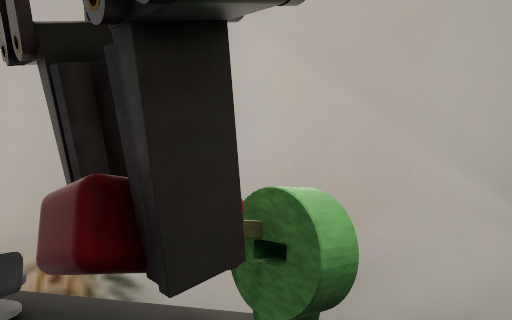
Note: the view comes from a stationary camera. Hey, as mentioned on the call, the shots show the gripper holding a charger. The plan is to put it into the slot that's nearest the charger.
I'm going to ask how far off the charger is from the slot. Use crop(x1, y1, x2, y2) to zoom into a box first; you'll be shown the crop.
crop(120, 80, 360, 320)
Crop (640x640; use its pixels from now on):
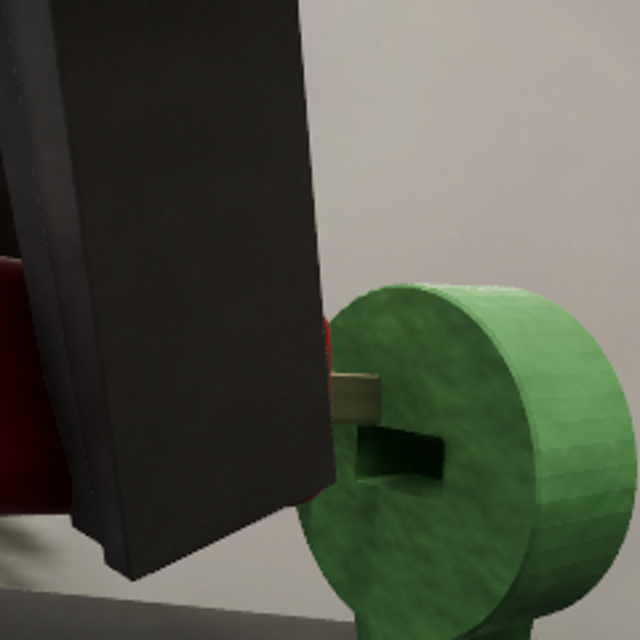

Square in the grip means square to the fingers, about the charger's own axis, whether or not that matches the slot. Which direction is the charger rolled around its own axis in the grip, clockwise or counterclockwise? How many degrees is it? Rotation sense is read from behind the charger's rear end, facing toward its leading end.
Counterclockwise, 15°

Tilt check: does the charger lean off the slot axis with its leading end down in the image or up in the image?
Down

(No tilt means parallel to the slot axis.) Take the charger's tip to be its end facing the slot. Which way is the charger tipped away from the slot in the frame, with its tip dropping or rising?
dropping

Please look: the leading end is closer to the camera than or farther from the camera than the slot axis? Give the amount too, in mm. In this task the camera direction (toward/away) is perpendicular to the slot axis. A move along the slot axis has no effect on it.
Farther, 7 mm

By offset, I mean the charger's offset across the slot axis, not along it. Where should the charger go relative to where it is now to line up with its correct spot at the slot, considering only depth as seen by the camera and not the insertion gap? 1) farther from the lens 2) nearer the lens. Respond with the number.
2

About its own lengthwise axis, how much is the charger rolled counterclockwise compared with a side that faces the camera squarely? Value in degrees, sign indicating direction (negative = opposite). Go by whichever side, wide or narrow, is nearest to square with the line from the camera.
5

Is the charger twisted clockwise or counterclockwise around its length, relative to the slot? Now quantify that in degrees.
Counterclockwise, 10°

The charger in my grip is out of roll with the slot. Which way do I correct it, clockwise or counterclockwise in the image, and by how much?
Clockwise, by 10°.

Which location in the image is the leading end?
[345, 403]

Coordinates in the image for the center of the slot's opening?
[398, 460]

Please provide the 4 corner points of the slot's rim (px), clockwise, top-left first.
[357, 421], [445, 438], [442, 502], [354, 481]

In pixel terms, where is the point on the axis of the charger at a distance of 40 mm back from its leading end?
[66, 394]

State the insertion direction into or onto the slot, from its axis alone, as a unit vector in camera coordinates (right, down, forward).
[0.73, 0.07, 0.68]

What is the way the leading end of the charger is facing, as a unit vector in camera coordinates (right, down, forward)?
[0.73, 0.14, 0.67]

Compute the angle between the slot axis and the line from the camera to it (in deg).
46°

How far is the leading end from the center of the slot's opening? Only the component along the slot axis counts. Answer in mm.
2 mm

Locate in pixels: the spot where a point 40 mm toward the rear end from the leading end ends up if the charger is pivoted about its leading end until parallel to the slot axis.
[65, 421]

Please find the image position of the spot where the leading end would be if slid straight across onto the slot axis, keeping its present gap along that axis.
[387, 461]

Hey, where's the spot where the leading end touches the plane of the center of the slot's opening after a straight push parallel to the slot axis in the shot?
[356, 402]
